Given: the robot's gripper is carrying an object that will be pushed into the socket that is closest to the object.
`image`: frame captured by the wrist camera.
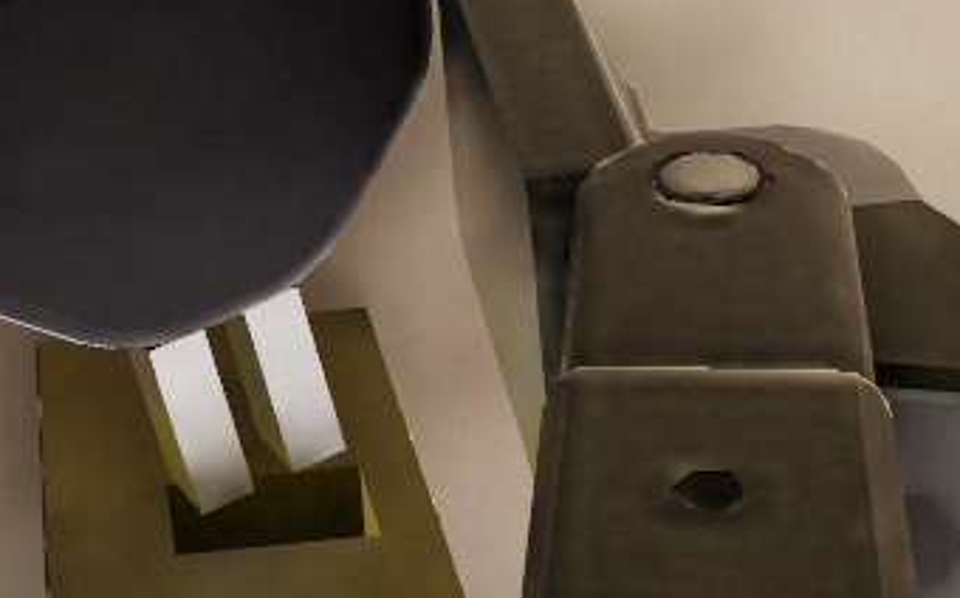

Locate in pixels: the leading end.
(257, 462)
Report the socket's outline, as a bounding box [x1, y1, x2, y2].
[165, 465, 380, 555]
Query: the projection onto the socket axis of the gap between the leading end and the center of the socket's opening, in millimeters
3 mm
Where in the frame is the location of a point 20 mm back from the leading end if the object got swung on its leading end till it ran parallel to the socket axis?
(233, 199)
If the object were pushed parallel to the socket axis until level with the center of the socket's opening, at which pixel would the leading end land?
(260, 495)
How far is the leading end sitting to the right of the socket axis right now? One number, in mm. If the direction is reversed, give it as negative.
-1
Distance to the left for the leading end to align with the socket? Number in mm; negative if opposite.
-1
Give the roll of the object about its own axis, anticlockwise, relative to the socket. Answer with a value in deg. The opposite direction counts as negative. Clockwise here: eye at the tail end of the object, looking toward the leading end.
17
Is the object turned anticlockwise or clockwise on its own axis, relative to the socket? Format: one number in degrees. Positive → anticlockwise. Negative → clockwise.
17
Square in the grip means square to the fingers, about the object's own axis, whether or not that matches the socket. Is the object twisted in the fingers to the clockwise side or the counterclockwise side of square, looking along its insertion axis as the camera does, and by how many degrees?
the counterclockwise side, 20 degrees
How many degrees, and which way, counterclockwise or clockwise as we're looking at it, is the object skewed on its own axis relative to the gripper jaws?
20 degrees counterclockwise
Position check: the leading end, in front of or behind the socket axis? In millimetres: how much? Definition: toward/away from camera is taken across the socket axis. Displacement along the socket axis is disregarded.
behind, 2 mm
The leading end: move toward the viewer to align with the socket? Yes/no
yes
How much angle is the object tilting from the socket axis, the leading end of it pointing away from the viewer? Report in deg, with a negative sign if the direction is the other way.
1
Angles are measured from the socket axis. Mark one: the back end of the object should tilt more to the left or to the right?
right
